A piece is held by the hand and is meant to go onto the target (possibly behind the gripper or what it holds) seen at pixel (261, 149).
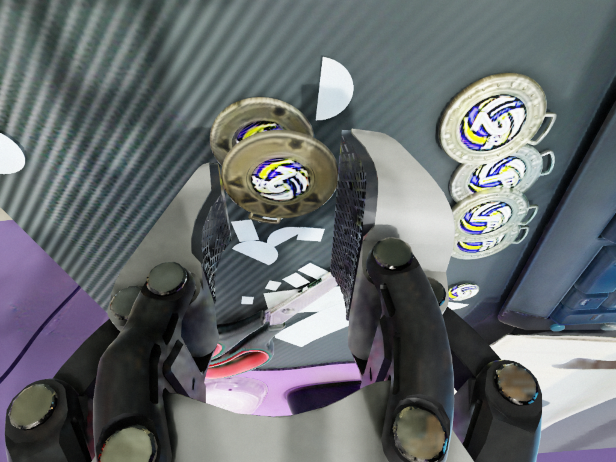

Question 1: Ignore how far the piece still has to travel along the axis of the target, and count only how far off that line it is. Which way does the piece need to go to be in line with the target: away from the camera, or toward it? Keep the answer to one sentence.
It needs to go away from the camera.

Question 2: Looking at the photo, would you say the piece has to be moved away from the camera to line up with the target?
Yes

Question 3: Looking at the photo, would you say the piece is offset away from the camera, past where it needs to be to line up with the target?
No

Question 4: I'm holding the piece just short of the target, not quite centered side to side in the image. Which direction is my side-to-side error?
Rightward.

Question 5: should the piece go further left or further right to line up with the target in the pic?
further left

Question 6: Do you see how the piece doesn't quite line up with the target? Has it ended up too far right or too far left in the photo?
It's ended up too far right.
